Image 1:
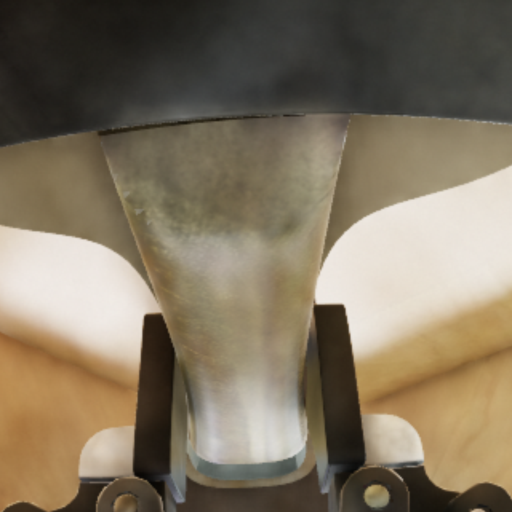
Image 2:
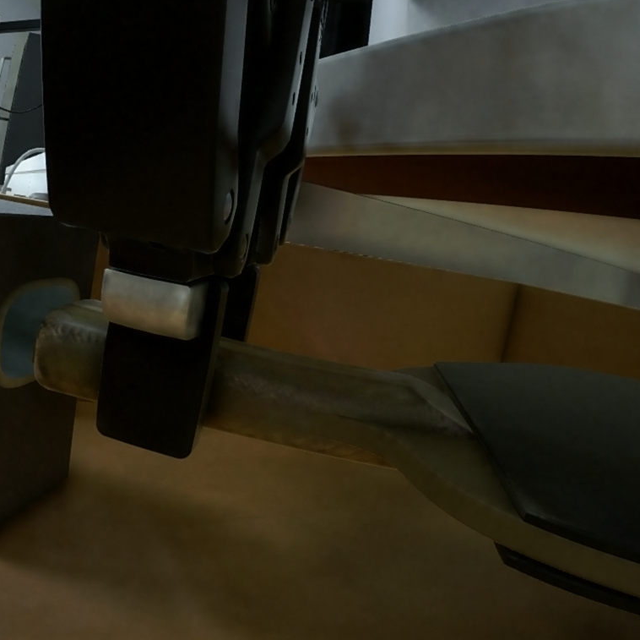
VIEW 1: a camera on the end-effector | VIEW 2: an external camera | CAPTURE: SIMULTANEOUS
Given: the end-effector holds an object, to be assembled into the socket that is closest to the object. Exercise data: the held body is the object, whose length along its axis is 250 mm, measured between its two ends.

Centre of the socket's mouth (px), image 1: (246, 440)
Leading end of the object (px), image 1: (246, 429)
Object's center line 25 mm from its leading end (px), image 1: (244, 388)
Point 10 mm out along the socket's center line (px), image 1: (245, 427)
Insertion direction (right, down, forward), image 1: [-0.02, 0.50, 0.86]
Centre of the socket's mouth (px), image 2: (41, 330)
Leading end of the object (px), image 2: (65, 339)
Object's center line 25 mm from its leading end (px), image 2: (152, 364)
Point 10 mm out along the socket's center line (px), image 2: (72, 340)
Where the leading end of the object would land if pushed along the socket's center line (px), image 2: (40, 331)
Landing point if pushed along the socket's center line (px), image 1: (246, 439)

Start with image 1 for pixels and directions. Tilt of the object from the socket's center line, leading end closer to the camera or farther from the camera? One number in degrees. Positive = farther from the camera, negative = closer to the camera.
1

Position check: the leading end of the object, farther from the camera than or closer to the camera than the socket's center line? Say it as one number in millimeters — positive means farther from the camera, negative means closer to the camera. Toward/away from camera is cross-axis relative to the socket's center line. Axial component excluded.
0.2

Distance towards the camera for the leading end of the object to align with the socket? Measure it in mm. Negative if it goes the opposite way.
0.2
